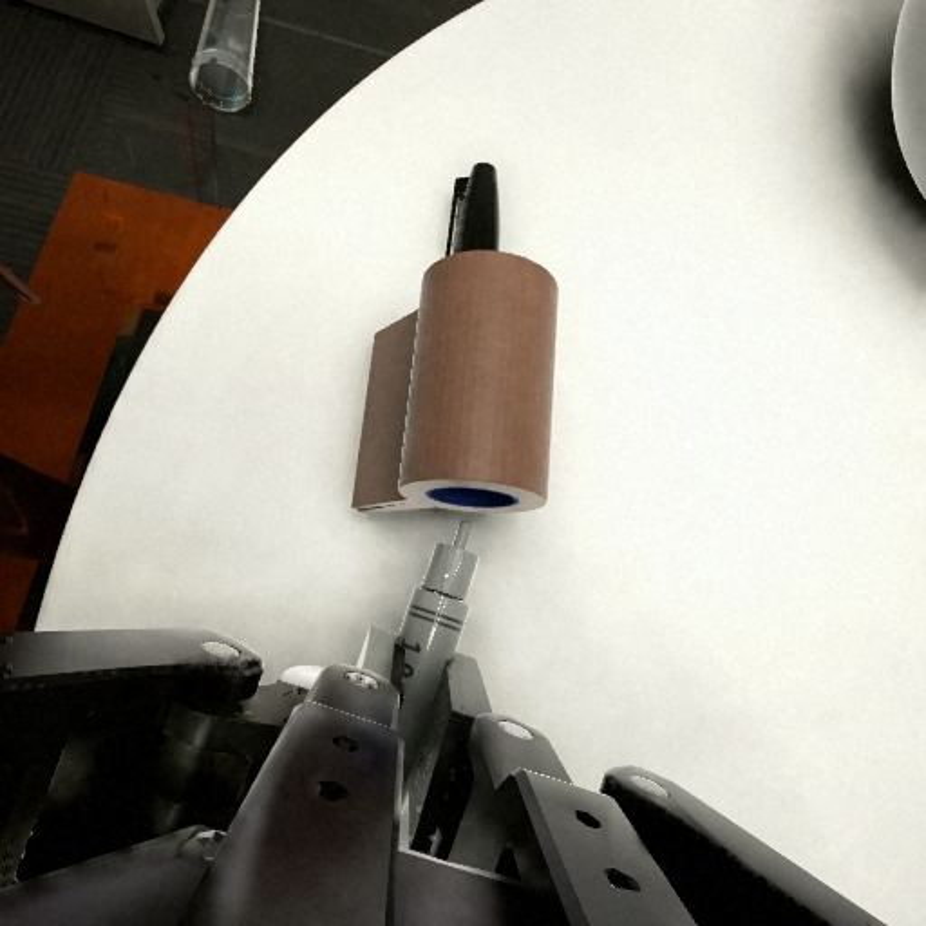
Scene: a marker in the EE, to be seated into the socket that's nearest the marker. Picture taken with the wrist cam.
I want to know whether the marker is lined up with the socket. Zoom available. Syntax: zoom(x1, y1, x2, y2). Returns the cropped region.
zoom(360, 460, 660, 760)
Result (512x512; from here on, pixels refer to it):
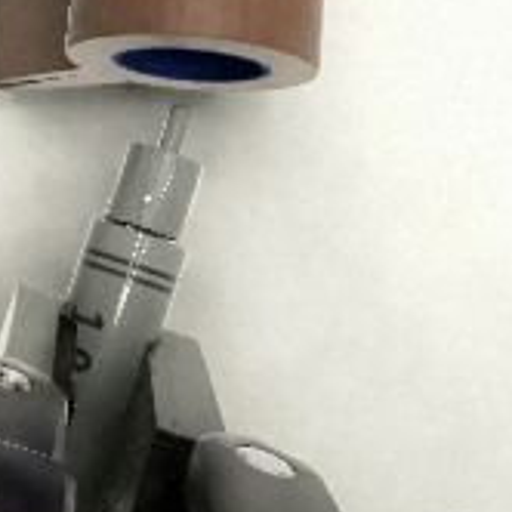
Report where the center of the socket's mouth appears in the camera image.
(191, 66)
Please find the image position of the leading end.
(183, 105)
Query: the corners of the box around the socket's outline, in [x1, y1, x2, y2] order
[118, 48, 264, 81]
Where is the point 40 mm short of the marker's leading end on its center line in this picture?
(75, 430)
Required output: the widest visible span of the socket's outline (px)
147 px
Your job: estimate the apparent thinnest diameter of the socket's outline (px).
30 px
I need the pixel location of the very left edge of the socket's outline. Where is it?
(118, 60)
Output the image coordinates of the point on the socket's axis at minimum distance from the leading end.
(188, 102)
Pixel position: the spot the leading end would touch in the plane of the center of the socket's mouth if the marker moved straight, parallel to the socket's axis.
(186, 69)
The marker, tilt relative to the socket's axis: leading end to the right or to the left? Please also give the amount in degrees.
right, 13°
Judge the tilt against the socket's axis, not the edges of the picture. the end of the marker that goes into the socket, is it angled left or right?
right
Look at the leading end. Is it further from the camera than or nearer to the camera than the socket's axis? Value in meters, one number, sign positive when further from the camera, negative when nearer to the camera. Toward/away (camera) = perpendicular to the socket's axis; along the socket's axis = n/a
0.0024
